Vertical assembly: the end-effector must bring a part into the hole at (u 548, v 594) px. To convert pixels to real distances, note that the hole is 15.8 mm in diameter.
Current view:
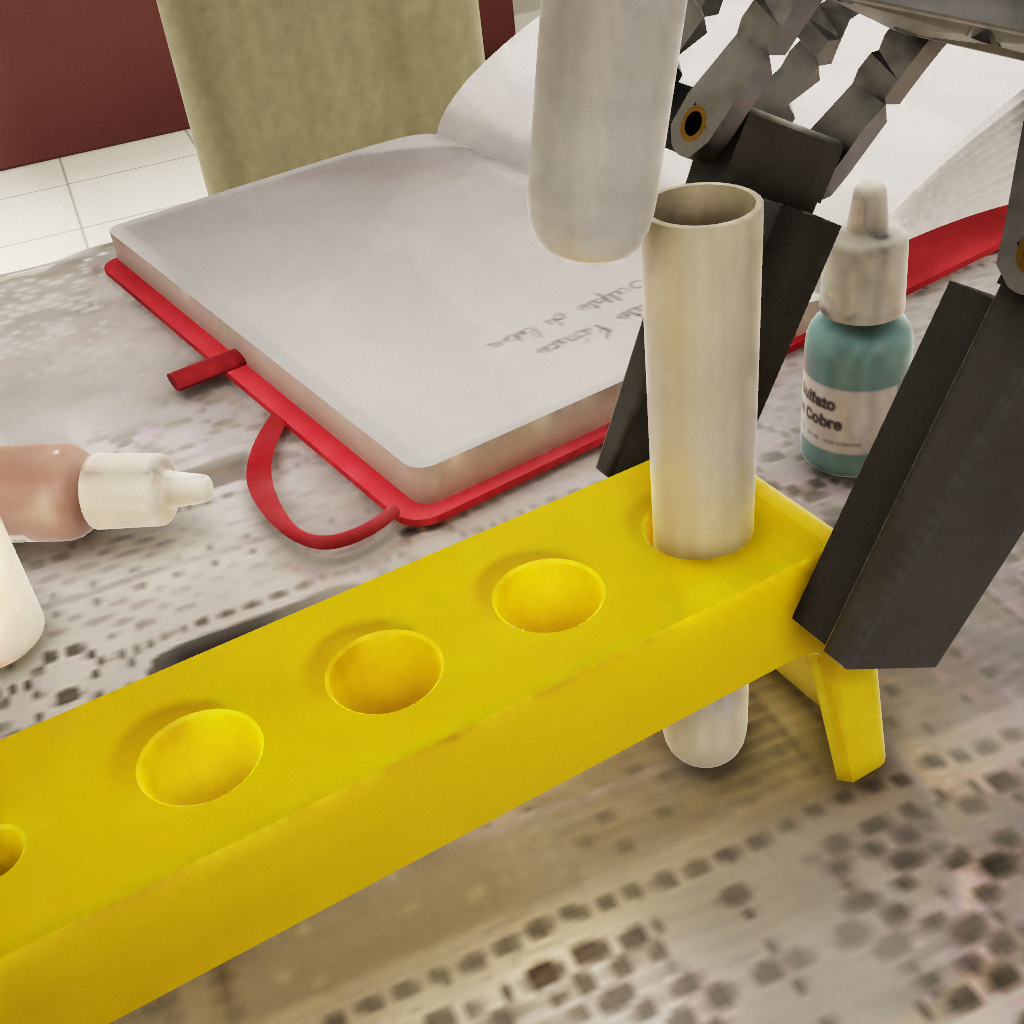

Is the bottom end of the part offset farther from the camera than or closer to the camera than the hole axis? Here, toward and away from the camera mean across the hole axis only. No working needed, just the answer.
Farther
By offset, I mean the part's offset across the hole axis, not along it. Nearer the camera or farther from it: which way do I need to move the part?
Nearer the camera.
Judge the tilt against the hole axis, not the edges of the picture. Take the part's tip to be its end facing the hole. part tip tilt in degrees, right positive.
-9.9
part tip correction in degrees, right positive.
9.9
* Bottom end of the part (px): (585, 248)
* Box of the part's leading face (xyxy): [533, 228, 638, 270]
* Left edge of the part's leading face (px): (533, 245)
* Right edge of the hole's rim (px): (602, 589)
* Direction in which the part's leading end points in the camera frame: [-0.07, 0.81, 0.58]
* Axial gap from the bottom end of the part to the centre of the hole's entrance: 51.9 mm
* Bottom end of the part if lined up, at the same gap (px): (512, 272)
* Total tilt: 9.9 deg
